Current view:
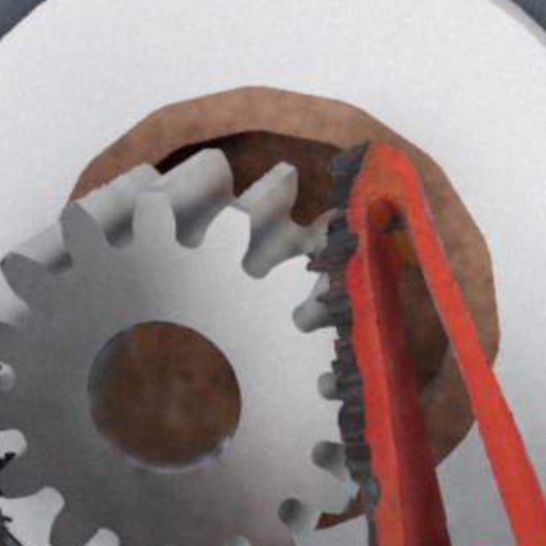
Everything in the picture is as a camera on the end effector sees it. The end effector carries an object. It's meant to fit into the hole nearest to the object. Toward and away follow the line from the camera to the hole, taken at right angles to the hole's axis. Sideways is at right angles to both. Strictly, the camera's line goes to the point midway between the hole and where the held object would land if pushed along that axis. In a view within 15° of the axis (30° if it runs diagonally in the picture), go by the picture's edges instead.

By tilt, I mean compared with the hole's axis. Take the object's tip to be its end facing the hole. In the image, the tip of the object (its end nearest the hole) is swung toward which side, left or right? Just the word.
right
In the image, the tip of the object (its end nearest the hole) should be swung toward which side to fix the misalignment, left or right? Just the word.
left
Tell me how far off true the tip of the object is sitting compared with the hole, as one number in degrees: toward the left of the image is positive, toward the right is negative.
-3°
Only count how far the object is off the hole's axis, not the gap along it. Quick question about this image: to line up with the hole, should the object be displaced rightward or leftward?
It should be displaced rightward.
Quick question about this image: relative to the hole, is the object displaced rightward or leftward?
It's displaced leftward.
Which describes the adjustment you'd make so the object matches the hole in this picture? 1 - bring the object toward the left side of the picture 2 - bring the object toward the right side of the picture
2
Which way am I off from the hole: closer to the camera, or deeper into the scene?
Closer to the camera.
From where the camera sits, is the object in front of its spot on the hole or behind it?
in front
